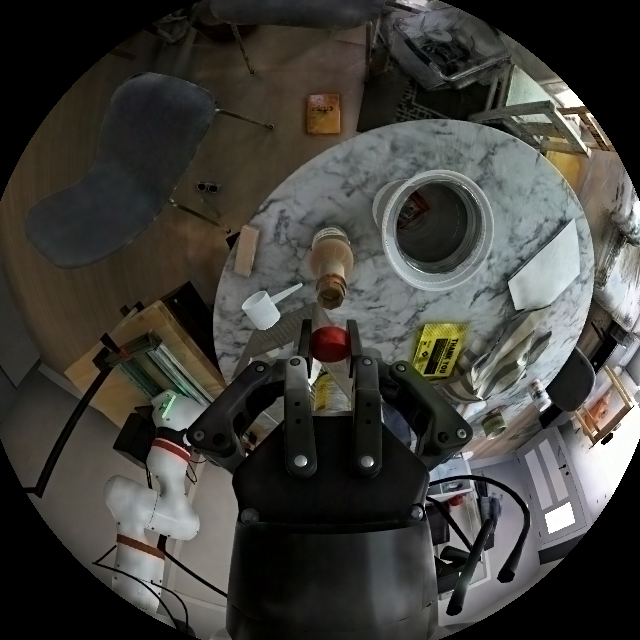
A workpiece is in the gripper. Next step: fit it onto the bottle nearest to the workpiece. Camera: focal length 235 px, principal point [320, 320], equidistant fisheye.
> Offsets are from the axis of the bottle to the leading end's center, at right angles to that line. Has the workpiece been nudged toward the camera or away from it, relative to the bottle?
Away from it

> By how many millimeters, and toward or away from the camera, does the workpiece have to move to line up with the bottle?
9.4 mm toward the camera.

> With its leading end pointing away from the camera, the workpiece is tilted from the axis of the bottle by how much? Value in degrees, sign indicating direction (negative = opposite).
-13

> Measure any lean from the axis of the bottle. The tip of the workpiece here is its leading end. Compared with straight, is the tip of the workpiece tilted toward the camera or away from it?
The tip is tilted 13° toward the camera.

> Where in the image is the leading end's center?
[329, 337]

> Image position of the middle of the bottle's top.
[330, 298]

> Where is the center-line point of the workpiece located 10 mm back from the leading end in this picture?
[329, 349]

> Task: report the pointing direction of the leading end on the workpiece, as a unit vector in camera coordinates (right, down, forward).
[0.04, -0.75, 0.66]

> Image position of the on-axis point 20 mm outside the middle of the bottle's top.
[330, 312]

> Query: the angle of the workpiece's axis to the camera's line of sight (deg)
53 degrees

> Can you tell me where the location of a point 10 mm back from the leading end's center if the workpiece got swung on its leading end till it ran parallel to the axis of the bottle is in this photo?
[329, 347]

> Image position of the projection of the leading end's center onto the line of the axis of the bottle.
[329, 326]

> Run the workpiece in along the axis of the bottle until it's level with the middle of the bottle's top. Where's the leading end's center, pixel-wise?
[329, 308]

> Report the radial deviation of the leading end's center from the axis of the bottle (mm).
9.4 mm
